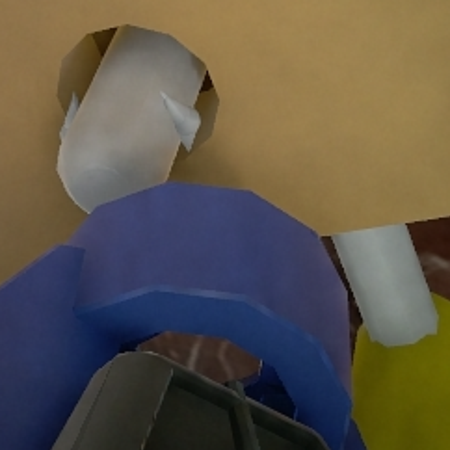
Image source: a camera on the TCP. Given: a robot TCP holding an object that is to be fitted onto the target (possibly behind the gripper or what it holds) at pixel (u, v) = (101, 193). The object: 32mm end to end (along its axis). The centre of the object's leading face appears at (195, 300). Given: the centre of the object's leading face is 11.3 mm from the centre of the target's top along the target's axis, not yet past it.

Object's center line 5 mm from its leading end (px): (191, 345)
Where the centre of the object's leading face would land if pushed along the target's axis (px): (223, 209)
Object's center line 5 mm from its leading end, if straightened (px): (182, 346)
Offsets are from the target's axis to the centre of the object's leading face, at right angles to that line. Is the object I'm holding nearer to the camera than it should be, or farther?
It's nearer than it should be.
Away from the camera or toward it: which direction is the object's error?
Toward the camera.
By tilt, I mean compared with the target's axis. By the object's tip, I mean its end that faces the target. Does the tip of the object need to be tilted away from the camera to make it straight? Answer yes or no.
no
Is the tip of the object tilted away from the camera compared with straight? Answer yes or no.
yes
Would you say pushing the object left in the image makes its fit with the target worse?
No
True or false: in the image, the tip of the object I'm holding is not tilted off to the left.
False
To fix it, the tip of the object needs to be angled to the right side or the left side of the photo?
It needs to be angled to the right side.
